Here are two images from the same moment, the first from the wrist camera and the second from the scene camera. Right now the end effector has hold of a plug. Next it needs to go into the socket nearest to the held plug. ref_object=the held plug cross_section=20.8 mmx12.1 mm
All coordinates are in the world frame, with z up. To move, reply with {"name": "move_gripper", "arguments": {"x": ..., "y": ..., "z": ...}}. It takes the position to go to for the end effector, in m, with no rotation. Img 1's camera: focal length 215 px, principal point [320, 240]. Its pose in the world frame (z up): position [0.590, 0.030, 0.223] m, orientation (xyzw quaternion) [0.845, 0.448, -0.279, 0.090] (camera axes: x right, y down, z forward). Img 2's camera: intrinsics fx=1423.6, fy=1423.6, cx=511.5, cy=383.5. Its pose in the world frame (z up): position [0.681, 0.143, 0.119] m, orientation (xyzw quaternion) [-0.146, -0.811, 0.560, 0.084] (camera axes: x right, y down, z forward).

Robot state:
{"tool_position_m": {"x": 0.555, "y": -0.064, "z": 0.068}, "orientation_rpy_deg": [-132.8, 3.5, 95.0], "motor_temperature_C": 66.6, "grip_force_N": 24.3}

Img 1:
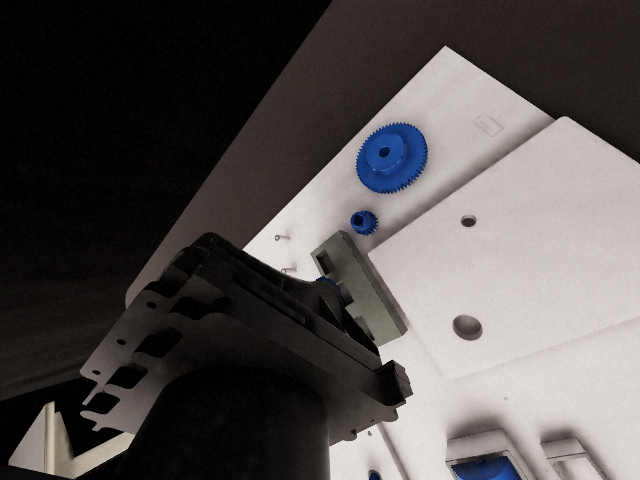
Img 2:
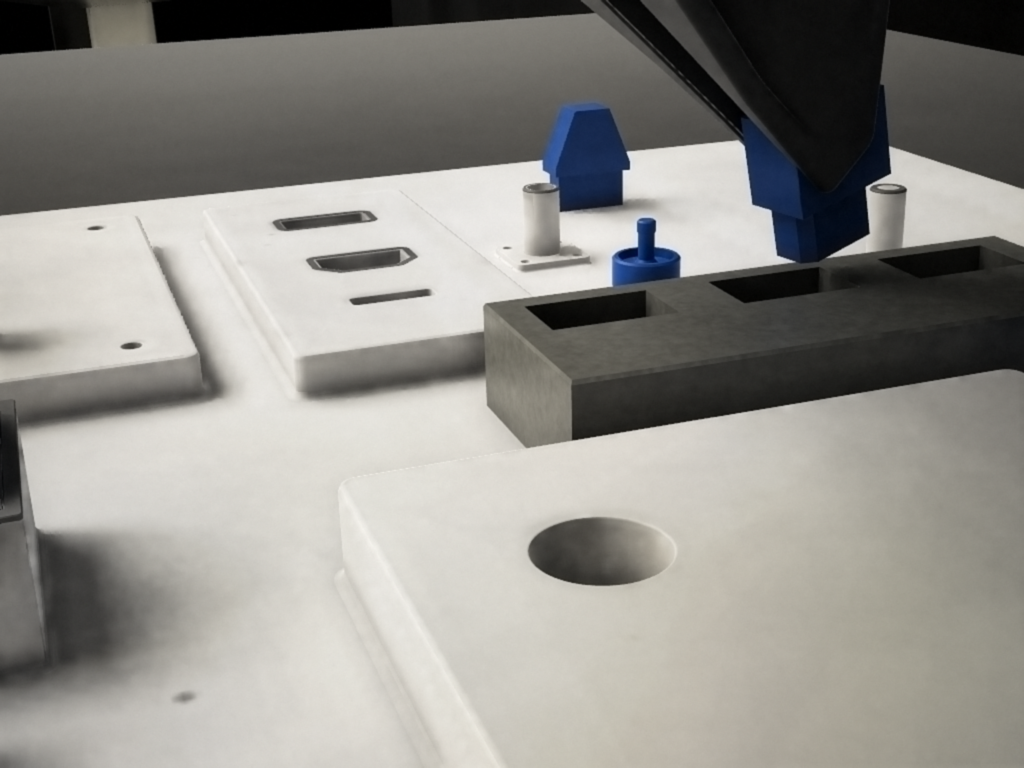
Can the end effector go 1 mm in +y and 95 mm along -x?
{"name": "move_gripper", "arguments": {"x": 0.460, "y": -0.063, "z": 0.068}}
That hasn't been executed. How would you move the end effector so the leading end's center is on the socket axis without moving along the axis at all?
{"name": "move_gripper", "arguments": {"x": 0.565, "y": -0.062, "z": 0.068}}
